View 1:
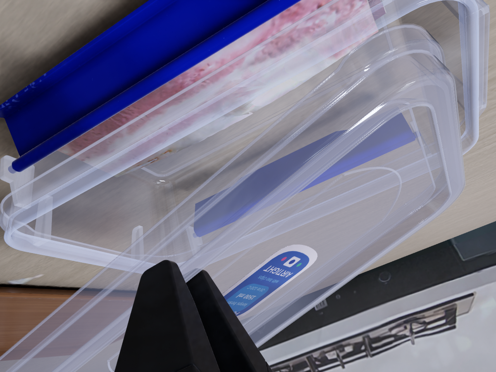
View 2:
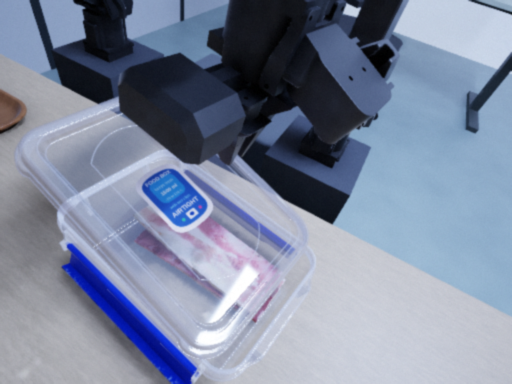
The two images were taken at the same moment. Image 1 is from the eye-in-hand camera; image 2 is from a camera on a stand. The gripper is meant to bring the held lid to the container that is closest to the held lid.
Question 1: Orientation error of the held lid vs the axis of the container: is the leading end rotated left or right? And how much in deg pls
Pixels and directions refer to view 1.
left, 15 deg

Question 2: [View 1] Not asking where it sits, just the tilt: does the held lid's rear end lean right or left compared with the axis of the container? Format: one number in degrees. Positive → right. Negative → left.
15
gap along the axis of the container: 30.4 mm
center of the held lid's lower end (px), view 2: [177, 201]
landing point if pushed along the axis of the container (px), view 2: [177, 223]
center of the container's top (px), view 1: [259, 192]
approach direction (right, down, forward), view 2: [-0.18, 0.66, 0.73]

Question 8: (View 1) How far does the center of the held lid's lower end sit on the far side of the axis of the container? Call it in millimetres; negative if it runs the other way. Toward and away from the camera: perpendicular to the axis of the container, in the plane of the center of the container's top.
5.7

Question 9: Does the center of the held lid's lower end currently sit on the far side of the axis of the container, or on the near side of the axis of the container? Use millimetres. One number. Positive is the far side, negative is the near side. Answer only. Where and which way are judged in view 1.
5.7
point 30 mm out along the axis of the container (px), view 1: [276, 251]

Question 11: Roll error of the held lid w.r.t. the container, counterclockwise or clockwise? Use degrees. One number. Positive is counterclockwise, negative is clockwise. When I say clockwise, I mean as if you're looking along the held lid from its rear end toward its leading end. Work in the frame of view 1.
0
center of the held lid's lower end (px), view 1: [247, 264]
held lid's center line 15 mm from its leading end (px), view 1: [263, 292]
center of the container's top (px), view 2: [190, 233]

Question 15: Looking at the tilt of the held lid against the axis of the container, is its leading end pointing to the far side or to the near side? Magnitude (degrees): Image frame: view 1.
far side, 6 deg

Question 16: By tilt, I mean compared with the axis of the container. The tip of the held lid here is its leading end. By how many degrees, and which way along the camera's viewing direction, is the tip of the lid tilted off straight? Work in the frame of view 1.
6° away from the camera
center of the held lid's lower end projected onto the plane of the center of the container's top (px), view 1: [231, 205]
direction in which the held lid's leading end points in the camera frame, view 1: [-0.47, -0.72, 0.51]

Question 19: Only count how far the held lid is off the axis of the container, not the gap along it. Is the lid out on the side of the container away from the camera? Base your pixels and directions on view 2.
Yes

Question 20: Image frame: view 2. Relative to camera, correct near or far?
Near
